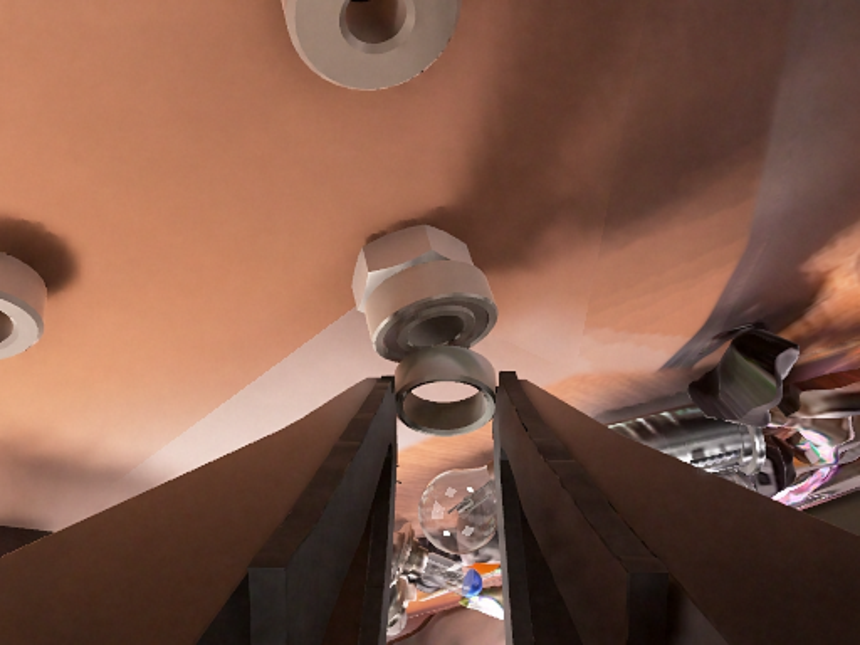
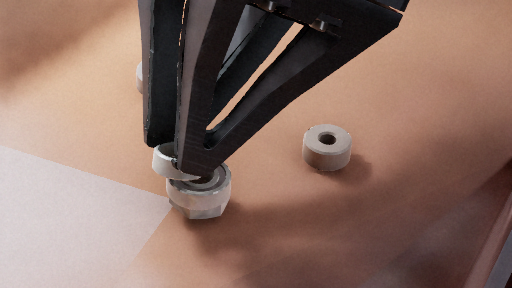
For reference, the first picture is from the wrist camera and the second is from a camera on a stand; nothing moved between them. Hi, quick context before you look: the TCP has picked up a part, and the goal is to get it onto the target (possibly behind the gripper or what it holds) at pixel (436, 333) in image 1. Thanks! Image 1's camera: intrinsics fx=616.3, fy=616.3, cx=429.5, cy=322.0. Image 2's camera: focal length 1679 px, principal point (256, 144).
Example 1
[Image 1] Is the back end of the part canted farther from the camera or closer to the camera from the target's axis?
Closer
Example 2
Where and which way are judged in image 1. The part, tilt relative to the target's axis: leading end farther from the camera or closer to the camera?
Farther
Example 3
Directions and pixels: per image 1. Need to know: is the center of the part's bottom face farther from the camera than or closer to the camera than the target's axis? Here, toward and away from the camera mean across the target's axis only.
Farther
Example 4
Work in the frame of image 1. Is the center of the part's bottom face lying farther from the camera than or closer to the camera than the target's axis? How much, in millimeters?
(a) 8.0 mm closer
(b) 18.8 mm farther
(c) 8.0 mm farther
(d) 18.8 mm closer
c
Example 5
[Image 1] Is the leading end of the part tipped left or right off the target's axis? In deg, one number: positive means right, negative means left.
11
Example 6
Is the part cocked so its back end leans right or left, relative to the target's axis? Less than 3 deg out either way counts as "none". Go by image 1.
Left
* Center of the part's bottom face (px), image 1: (444, 376)
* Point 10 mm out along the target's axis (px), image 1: (451, 387)
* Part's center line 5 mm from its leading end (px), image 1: (445, 399)
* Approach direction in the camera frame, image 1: [-0.23, -0.84, 0.50]
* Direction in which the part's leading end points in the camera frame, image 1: [0.00, -0.73, 0.68]
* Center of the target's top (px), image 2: (199, 173)
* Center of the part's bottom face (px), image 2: (178, 170)
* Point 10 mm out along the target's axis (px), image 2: (200, 149)
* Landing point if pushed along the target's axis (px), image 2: (178, 180)
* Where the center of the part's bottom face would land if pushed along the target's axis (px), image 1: (438, 355)
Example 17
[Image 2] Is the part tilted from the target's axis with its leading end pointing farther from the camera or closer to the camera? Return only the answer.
Closer
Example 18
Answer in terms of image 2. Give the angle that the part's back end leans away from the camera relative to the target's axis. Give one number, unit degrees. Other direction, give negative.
18
